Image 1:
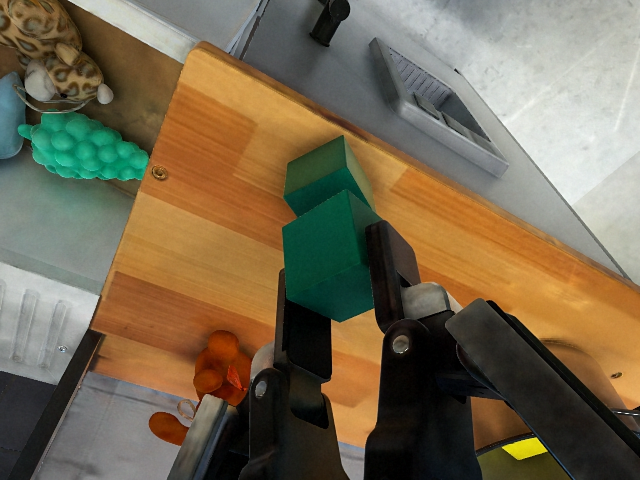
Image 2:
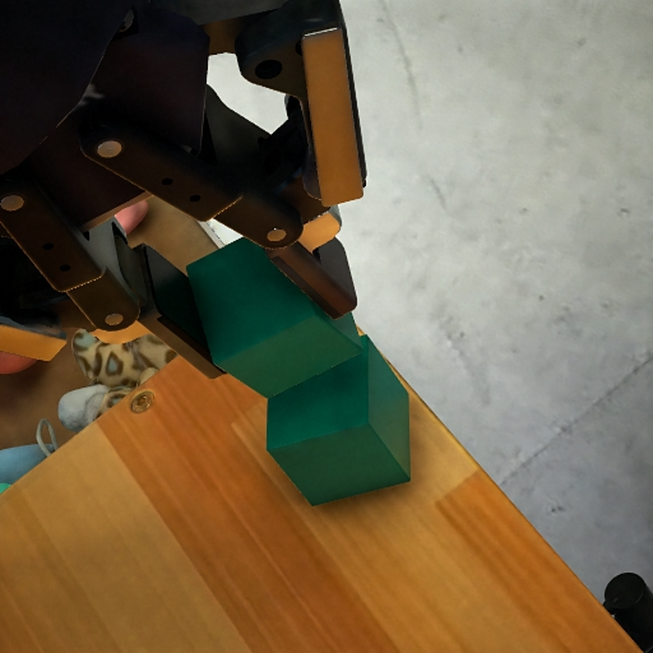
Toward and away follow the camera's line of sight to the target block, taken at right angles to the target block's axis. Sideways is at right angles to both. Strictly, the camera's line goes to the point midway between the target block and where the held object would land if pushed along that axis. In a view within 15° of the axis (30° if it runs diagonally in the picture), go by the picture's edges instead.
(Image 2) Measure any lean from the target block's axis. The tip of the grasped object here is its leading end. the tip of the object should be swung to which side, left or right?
left
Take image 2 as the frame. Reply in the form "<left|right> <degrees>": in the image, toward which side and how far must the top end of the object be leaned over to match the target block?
right 9
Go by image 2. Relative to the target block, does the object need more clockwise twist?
Yes.
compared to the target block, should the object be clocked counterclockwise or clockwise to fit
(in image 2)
clockwise
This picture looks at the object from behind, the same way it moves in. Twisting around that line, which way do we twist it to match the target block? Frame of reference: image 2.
Clockwise.
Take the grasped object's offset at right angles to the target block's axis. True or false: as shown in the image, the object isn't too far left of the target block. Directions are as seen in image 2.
True
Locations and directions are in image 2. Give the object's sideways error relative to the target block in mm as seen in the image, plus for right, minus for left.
+6.5 mm
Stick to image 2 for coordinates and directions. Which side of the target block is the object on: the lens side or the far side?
the far side
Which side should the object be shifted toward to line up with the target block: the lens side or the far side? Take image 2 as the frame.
the lens side
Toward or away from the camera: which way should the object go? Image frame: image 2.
Toward the camera
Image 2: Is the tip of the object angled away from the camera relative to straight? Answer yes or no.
yes
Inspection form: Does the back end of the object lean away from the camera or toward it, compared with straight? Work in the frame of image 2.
The back end leans 13° toward the camera.
